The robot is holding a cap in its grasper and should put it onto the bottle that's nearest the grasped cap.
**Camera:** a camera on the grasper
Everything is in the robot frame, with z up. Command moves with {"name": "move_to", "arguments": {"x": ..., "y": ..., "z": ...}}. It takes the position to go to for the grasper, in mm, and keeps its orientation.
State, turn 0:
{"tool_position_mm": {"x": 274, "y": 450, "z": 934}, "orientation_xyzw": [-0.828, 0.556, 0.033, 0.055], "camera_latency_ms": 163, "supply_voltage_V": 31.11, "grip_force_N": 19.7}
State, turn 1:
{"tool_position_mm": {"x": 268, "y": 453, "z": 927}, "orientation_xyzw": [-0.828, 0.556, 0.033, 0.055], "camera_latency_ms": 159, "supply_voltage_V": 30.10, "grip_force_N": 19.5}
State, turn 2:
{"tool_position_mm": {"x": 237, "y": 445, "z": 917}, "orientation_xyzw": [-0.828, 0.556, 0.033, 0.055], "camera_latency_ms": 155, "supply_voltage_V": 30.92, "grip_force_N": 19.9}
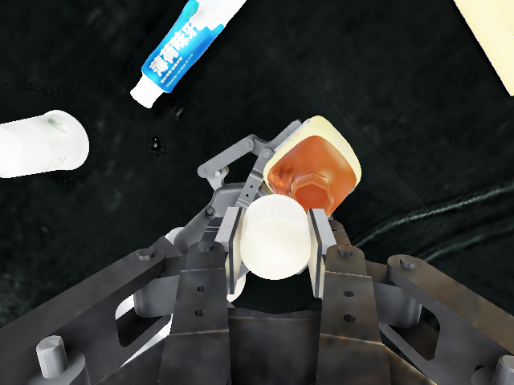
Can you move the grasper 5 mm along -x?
{"name": "move_to", "arguments": {"x": 232, "y": 445, "z": 917}}
